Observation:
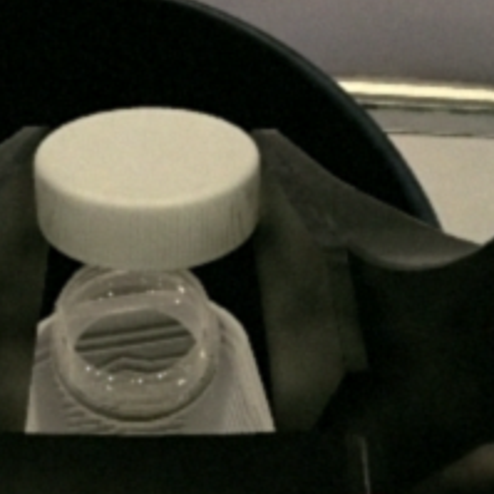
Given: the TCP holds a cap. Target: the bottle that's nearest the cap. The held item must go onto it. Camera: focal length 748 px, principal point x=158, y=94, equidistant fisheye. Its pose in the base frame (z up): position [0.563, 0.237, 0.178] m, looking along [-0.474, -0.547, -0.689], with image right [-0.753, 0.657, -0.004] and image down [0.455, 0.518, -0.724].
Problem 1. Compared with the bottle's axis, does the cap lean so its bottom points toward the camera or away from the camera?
toward

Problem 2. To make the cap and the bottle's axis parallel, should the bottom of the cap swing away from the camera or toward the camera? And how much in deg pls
away, 23°

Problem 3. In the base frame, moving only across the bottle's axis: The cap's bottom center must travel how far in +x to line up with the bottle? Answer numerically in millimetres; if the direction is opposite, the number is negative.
1.9

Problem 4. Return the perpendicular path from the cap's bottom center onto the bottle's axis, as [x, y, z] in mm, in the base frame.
[1.9, -3.9, 0.0]

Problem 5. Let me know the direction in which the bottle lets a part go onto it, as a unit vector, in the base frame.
[0.00, 0.00, -1.00]

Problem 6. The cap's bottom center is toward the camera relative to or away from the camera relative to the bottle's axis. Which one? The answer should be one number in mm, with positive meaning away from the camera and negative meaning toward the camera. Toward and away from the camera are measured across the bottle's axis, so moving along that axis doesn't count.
-1.9

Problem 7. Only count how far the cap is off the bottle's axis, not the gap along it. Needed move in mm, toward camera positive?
-1.9 mm

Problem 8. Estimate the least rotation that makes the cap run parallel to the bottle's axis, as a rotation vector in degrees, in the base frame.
[-17, 14, 0]
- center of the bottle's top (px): x=132, y=312
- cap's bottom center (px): x=147, y=210
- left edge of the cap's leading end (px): x=38, y=213
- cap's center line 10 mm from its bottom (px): x=146, y=161
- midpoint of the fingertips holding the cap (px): x=148, y=120
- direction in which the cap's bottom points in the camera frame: [0.01, 0.93, 0.36]
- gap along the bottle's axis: 40.1 mm
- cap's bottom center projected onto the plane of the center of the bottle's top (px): x=150, y=319
